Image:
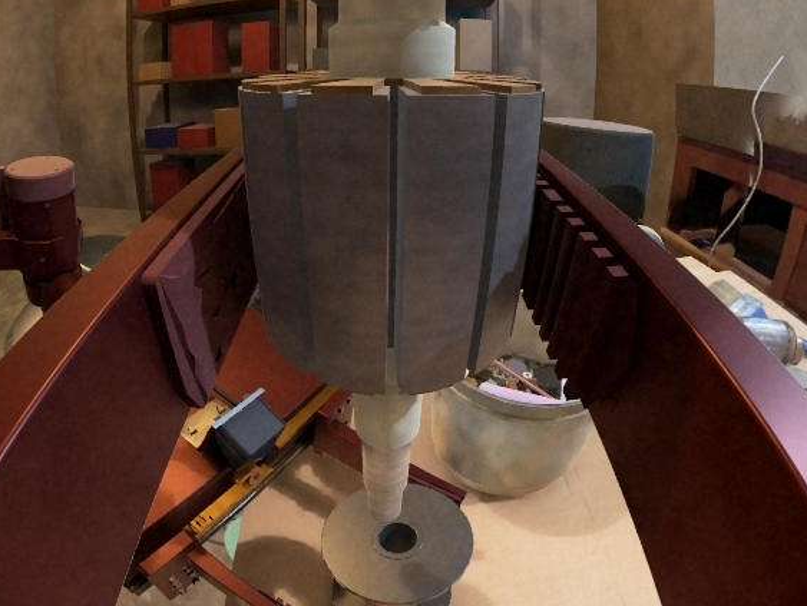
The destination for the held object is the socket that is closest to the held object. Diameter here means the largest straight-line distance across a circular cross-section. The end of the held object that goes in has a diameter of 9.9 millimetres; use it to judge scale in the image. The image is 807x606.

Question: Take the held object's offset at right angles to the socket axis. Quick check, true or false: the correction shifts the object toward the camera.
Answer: False
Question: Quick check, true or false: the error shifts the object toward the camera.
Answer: True
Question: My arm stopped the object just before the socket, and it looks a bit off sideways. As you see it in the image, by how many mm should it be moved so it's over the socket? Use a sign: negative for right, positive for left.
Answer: -4.9 mm
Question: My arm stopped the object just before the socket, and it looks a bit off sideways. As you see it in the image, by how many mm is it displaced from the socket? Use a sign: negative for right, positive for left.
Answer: +4.9 mm
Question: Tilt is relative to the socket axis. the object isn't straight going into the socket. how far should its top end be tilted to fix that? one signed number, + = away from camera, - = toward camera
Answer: +4°
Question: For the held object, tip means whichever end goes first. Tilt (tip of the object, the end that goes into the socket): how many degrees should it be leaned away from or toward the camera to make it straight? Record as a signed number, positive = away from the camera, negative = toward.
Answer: -4°
